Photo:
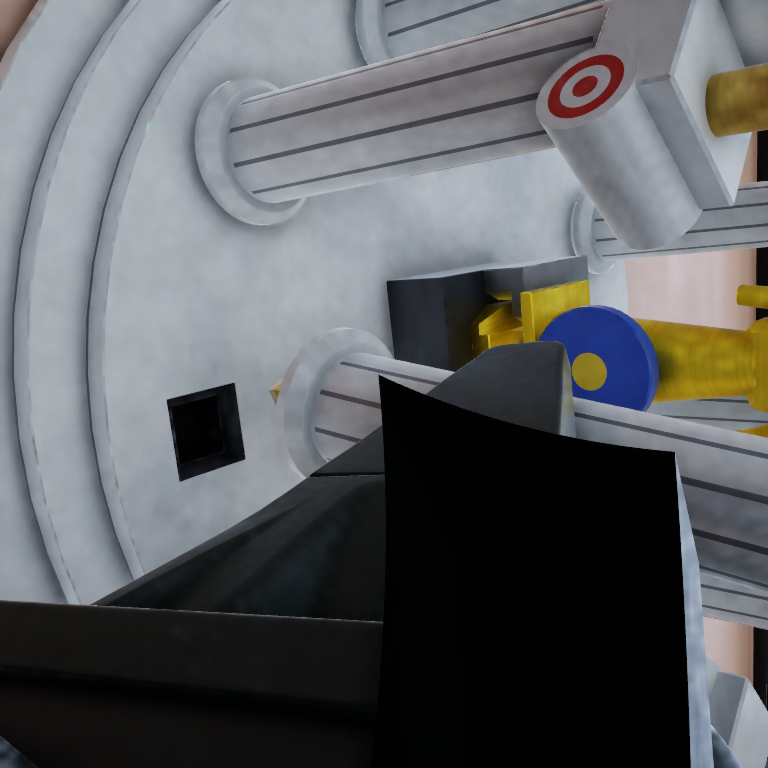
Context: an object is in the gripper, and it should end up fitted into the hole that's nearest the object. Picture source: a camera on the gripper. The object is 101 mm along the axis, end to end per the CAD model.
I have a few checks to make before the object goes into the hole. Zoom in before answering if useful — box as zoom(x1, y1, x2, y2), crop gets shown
zoom(110, 190, 480, 560)
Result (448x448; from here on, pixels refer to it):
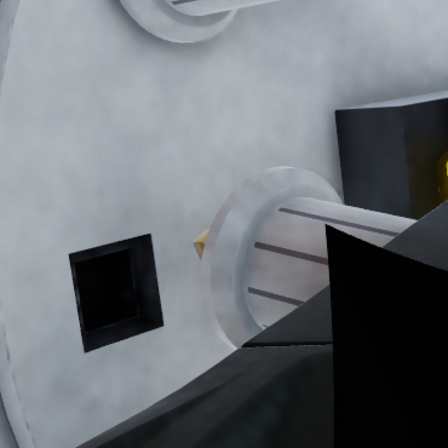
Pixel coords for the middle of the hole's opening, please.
(118, 291)
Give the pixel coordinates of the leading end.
(216, 247)
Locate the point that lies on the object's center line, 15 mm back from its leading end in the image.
(286, 264)
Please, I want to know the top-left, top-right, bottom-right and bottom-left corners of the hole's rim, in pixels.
(71, 256), (149, 236), (161, 324), (86, 349)
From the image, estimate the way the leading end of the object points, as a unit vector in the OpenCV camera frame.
[-0.72, -0.15, 0.68]
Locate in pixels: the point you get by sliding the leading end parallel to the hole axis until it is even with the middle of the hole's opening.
(154, 242)
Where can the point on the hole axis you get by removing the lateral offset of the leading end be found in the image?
(180, 299)
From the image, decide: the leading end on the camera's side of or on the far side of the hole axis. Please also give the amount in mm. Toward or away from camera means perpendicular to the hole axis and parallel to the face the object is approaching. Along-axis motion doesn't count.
5.9 mm to the far side
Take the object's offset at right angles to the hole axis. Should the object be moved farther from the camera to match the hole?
No
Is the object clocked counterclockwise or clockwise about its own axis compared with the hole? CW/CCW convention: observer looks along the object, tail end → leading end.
counterclockwise
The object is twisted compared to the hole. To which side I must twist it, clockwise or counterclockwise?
Clockwise
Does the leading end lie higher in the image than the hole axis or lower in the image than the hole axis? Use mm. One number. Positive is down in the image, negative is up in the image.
-8.1
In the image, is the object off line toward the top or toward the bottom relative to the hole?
Toward the top
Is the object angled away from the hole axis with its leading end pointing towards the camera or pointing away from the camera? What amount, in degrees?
0.4° away
